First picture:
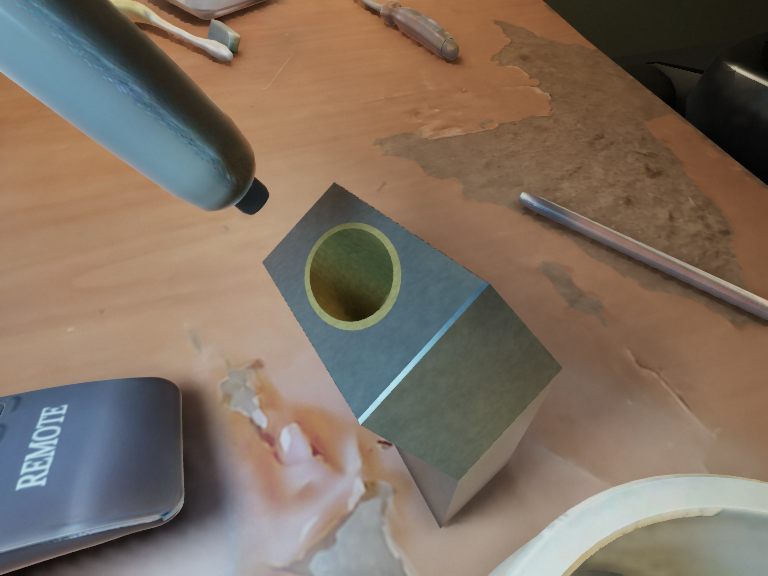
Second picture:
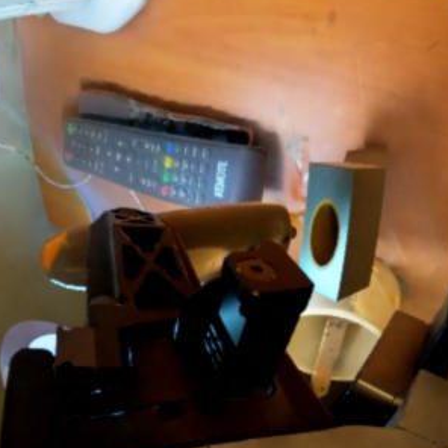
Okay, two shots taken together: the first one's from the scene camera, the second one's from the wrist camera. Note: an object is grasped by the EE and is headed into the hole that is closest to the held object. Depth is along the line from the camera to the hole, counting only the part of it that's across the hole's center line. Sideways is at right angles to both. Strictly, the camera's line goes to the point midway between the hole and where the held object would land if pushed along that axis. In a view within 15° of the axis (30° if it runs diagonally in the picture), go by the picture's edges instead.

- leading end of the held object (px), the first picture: (259, 203)
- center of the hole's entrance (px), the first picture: (347, 270)
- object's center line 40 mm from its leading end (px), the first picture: (75, 49)
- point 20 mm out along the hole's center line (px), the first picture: (286, 218)
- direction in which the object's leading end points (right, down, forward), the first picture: [0.61, 0.53, 0.59]
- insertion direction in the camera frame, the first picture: [0.60, 0.53, 0.60]
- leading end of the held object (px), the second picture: (293, 232)
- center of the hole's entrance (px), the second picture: (324, 235)
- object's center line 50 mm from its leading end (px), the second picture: (212, 244)
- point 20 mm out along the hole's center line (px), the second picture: (300, 241)
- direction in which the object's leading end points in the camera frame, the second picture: [0.86, 0.02, 0.51]
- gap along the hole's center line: 24.7 mm
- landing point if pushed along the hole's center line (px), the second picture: (323, 225)
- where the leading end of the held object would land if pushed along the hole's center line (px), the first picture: (334, 267)
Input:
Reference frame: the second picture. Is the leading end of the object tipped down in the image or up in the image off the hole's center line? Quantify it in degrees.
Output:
0°
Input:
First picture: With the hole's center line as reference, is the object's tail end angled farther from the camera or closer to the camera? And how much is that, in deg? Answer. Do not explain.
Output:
0°
